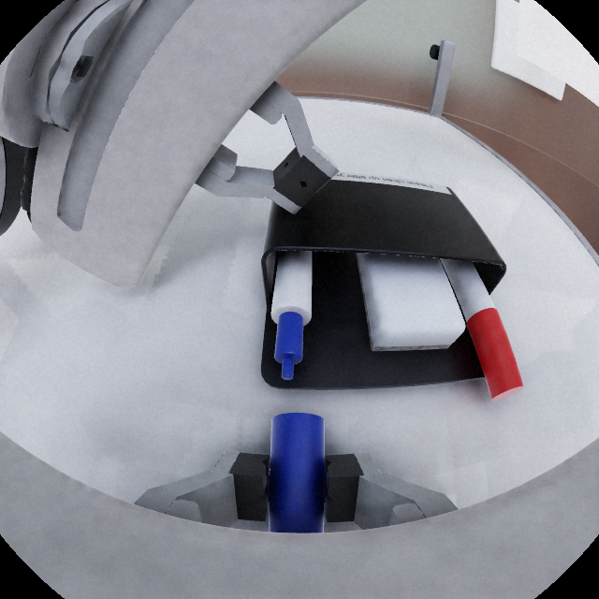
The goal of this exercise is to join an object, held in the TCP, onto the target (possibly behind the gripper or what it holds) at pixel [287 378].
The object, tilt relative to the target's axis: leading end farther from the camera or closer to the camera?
farther

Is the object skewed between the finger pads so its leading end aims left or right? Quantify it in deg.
0°

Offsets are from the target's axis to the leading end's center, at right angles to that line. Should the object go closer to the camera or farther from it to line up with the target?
Closer

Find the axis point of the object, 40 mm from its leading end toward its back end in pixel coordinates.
x=296, y=531

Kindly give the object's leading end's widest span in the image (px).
53 px

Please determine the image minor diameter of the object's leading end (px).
16 px

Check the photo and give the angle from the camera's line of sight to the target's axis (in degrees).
69°

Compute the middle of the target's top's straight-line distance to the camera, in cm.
10.0 cm

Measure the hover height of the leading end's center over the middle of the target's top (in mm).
16 mm

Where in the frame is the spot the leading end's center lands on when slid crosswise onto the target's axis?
x=285, y=420

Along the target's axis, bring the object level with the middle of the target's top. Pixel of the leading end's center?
x=298, y=380

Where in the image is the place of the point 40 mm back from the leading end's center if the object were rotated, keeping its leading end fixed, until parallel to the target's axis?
x=295, y=529
